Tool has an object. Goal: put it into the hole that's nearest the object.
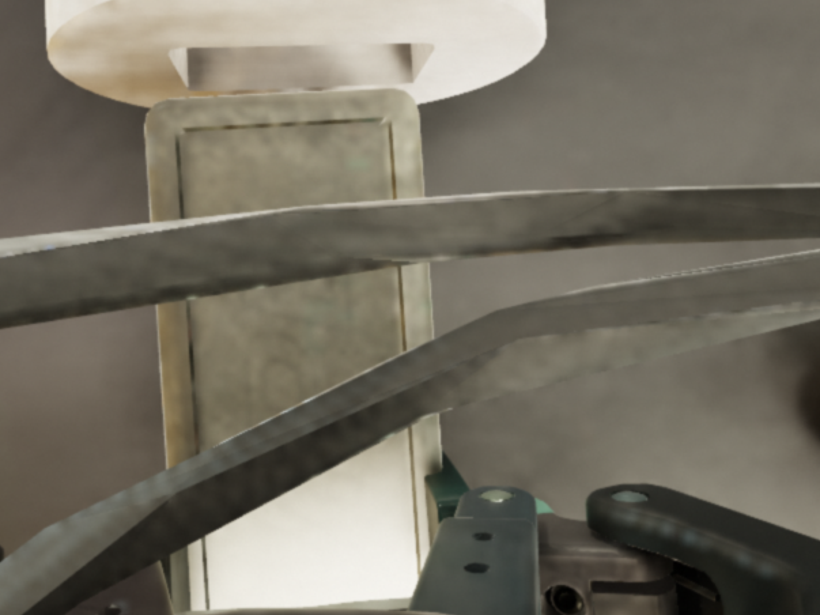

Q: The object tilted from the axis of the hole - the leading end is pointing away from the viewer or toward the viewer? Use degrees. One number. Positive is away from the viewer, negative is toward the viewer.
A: -2
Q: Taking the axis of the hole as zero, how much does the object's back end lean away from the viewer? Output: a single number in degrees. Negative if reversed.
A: 2
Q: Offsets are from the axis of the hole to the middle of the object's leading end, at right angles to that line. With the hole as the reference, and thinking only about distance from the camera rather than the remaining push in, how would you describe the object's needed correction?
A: Further from the camera
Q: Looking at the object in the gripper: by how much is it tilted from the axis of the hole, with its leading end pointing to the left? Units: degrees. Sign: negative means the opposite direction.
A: 1
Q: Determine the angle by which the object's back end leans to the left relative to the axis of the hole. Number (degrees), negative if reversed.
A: -1
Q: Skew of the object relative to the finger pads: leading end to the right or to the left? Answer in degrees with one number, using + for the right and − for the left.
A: -1
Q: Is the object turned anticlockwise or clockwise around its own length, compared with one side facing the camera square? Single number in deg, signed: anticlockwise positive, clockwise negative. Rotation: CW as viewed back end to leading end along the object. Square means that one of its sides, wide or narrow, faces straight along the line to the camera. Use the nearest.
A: 0
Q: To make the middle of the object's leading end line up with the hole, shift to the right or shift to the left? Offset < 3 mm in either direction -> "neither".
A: Right
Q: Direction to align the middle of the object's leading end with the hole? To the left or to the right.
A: Right
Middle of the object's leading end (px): (283, 105)
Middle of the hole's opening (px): (303, 68)
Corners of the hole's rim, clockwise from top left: (164, 48), (439, 40), (412, 84), (189, 91)
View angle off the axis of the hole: 74 degrees
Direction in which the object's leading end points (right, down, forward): [-0.07, -1.00, 0.01]
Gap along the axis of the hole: 9 mm
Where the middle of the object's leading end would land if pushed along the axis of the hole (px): (281, 62)
